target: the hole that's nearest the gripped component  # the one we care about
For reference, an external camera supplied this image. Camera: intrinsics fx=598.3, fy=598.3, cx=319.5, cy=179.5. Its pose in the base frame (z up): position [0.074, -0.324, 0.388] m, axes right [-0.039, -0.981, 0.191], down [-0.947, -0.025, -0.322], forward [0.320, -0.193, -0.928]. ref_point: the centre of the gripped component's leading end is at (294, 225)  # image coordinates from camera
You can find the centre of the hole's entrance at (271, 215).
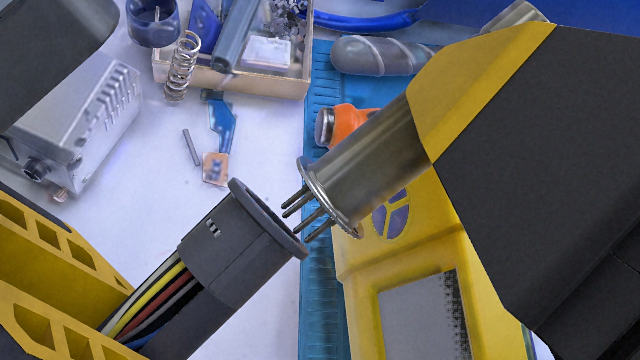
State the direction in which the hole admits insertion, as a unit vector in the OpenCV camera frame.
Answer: [-0.72, 0.70, -0.03]
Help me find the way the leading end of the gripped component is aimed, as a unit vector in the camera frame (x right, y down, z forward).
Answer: [-0.77, 0.61, 0.19]
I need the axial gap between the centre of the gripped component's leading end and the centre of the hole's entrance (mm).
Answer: 2.4 mm
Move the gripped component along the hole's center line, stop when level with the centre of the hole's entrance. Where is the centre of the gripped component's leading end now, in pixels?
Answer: (288, 231)
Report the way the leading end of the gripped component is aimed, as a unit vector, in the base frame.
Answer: [-0.49, 0.70, -0.52]
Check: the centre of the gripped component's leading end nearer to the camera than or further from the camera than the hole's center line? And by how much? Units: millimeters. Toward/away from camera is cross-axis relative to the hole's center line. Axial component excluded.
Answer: Unclear from this view: probably between 4.0 mm nearer and 13.0 mm further. I'd look again from closer, or from another side.
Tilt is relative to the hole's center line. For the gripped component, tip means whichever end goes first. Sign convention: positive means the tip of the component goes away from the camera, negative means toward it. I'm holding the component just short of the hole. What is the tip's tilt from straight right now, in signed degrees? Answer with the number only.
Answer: 13
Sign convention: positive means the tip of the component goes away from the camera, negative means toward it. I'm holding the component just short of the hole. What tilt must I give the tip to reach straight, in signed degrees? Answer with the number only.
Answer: -13
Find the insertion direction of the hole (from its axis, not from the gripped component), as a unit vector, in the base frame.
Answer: [-0.64, 0.69, -0.33]
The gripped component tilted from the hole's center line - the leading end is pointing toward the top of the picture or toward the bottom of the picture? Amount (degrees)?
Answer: Up, 6°
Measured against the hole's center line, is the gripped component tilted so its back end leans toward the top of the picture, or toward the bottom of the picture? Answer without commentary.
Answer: Down
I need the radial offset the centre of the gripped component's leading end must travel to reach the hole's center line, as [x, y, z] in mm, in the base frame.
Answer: [3.1, 5.4, 5.3]
